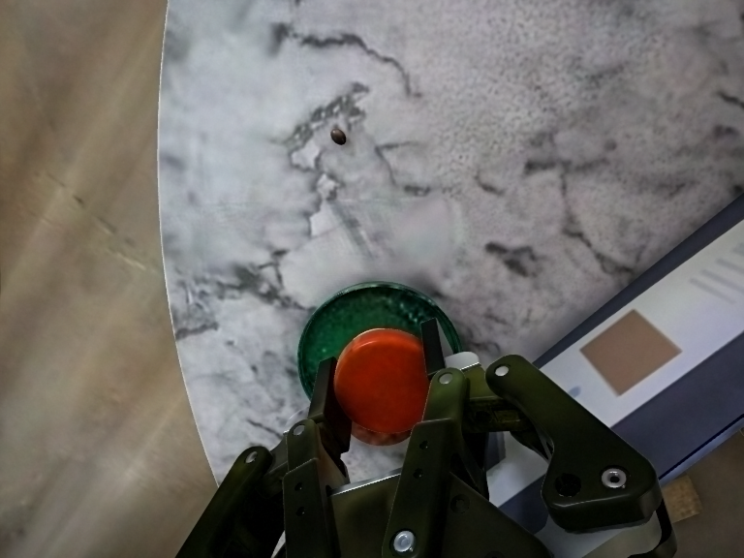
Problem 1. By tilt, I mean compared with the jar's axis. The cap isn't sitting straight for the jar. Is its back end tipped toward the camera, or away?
Away
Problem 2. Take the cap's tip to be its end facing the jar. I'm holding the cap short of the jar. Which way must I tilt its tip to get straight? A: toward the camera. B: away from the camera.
B
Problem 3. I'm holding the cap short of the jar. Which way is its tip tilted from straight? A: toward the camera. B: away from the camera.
A
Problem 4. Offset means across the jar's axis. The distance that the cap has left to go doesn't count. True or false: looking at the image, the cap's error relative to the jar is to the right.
True
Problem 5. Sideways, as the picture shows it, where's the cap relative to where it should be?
Too far right
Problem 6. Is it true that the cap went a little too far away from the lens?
No
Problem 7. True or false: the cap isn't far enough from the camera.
True
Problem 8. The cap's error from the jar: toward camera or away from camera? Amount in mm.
Toward camera, 21 mm.
